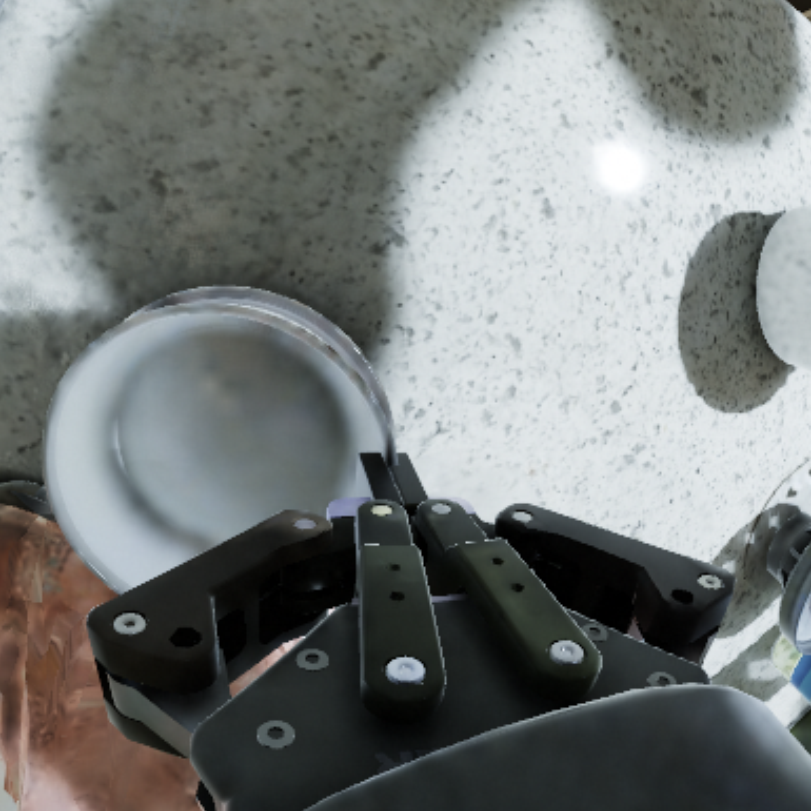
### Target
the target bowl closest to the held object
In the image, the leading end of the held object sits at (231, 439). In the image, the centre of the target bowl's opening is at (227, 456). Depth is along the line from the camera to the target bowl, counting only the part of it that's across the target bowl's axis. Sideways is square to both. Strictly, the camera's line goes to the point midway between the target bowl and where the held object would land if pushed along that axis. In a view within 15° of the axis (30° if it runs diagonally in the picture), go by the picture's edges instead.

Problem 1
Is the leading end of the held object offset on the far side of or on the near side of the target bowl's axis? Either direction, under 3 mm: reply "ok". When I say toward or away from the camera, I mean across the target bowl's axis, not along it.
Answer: near side
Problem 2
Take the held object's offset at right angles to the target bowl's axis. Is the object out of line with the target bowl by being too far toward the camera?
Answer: Yes
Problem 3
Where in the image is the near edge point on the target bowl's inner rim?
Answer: (286, 307)
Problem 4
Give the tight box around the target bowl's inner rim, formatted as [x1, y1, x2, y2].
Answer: [77, 295, 386, 586]
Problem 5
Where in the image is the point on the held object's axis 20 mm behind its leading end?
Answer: (222, 461)
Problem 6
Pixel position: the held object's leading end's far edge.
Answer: (193, 535)
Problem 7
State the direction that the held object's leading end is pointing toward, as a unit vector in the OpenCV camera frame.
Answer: [0.03, -0.20, 0.98]
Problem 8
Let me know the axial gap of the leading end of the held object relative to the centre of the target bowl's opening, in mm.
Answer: 12.9
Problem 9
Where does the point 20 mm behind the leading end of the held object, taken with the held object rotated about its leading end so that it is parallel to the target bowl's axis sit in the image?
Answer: (222, 459)
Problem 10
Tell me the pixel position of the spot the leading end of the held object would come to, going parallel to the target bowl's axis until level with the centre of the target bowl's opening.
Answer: (235, 428)
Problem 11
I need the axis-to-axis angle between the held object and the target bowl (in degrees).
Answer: 2
